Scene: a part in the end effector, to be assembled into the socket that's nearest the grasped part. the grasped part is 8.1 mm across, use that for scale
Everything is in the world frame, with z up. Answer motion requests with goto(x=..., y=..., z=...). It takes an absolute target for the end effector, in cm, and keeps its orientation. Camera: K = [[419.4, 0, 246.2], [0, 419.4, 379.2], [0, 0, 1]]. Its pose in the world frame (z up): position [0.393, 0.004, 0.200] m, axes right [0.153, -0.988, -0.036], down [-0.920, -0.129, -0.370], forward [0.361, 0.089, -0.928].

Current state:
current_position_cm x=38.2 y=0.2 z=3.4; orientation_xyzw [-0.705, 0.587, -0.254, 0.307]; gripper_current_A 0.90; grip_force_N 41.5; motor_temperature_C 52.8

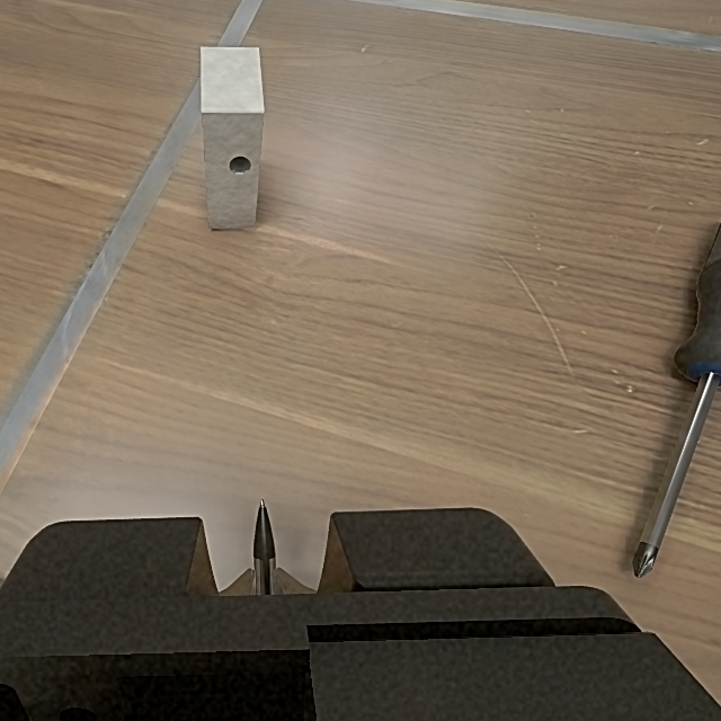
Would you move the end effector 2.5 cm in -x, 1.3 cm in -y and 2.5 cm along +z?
goto(x=35.7, y=-1.1, z=5.9)

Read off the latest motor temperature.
52.8 C

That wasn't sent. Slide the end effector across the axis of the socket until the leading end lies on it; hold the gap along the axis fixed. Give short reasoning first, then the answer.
Now at x=38.2 y=0.2 z=3.4
Move by x=0.0 y=0.2 z=0.3
x: 38.2 + 0.0 = 38.2
y: 0.2 + 0.2 = 0.4
z: 3.4 + 0.3 = 3.7
So: goto(x=38.2, y=0.4, z=3.7)
